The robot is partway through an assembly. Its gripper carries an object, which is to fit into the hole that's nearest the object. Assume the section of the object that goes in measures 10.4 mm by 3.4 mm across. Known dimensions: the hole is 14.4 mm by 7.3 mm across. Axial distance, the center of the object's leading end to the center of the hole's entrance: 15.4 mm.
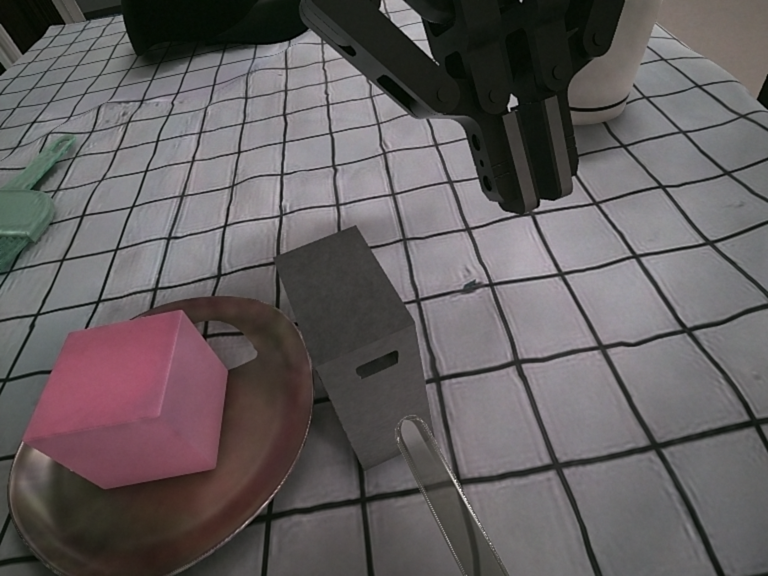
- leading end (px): (404, 419)
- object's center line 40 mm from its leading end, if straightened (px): (470, 551)
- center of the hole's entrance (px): (378, 365)

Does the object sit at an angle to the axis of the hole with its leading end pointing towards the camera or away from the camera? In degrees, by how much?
away, 1°

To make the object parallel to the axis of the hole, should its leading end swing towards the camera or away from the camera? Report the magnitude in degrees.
towards, 1°
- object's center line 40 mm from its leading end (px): (473, 549)

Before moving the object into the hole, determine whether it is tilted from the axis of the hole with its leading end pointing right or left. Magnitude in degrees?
left, 1°
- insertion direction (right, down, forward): [-0.38, -0.65, 0.66]
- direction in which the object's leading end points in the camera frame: [-0.40, -0.62, 0.67]

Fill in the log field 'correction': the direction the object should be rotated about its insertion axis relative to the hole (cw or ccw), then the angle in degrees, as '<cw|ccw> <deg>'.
cw 19

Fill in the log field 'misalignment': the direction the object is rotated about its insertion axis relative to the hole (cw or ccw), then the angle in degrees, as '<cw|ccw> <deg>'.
ccw 19
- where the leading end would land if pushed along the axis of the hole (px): (385, 380)

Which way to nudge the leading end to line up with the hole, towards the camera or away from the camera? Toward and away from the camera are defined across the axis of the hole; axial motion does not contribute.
towards
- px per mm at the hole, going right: 3.2
